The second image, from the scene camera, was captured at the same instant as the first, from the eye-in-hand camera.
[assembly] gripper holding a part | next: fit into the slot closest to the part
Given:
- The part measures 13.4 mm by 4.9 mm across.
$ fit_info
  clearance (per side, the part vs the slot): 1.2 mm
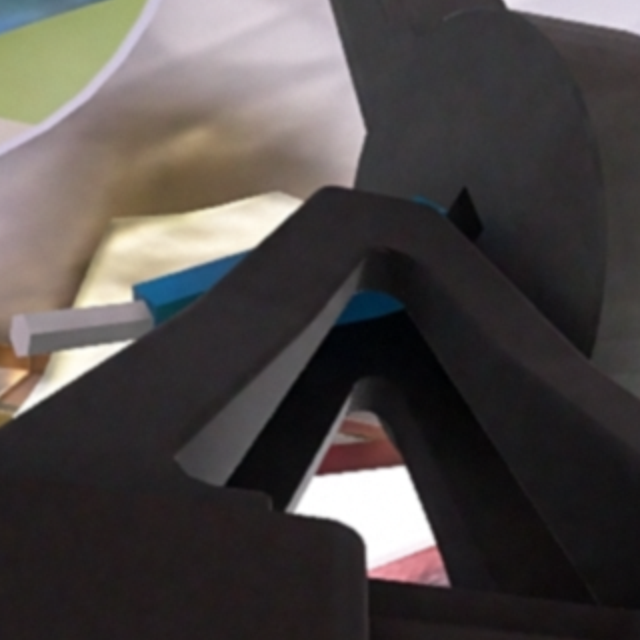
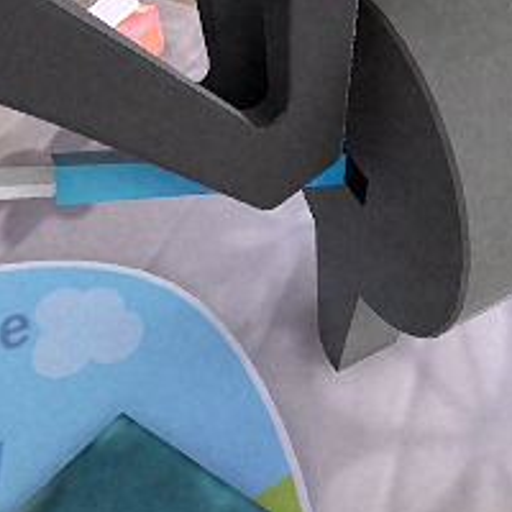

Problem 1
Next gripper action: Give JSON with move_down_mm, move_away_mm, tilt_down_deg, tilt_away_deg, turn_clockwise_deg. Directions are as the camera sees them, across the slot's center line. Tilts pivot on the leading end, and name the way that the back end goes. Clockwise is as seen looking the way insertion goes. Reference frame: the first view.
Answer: {"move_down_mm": -0.7, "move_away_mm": 1.9, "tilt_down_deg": -12, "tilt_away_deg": 13, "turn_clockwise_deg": 27}
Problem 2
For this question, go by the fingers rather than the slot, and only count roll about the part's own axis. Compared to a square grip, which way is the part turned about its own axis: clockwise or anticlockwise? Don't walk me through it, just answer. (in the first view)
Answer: Anticlockwise
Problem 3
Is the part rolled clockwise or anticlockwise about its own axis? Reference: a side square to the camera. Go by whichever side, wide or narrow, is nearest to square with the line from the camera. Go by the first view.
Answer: Clockwise
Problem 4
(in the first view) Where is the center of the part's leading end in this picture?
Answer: (432,250)
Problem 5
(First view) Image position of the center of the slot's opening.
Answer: (447,245)
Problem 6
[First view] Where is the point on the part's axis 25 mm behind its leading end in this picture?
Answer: (267,289)
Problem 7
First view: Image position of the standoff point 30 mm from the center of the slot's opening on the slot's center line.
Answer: (223,235)
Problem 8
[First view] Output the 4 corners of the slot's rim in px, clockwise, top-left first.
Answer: (465,184), (483,229), (430,305), (415,260)
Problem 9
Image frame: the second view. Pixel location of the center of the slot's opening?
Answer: (343,163)
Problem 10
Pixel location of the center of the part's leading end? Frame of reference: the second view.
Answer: (323,158)
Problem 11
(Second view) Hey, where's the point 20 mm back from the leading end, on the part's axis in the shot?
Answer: (206,166)
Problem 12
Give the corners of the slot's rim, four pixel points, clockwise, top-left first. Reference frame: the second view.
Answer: (323,119), (368,180), (364,209), (321,149)
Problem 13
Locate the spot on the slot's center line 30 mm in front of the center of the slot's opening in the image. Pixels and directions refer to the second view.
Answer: (168,224)
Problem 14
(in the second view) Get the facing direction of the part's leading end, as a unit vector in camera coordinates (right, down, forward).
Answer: [0.86, -0.06, 0.50]
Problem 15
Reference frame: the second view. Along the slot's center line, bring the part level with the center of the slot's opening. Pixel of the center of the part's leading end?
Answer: (340,152)
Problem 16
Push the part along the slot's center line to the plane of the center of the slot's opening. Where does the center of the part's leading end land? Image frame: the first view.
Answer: (454,251)
